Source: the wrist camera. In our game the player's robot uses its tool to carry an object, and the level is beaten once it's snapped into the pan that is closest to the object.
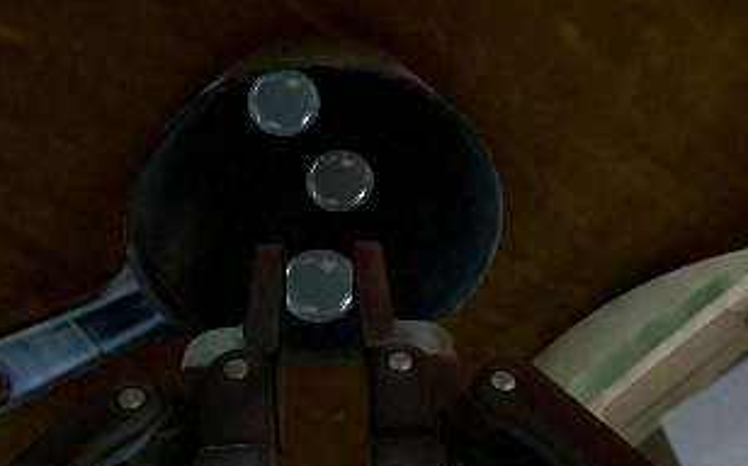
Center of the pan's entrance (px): (315, 228)
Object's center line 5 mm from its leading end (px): (319, 290)
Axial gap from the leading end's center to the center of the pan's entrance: 6 mm
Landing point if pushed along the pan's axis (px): (319, 262)
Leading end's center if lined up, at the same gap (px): (315, 243)
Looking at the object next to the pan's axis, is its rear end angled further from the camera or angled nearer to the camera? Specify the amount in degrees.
2° nearer
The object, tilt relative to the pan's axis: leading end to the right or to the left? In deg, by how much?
0°
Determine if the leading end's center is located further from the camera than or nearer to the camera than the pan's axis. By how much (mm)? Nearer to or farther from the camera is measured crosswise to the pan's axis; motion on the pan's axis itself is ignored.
10 mm further
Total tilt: 2°
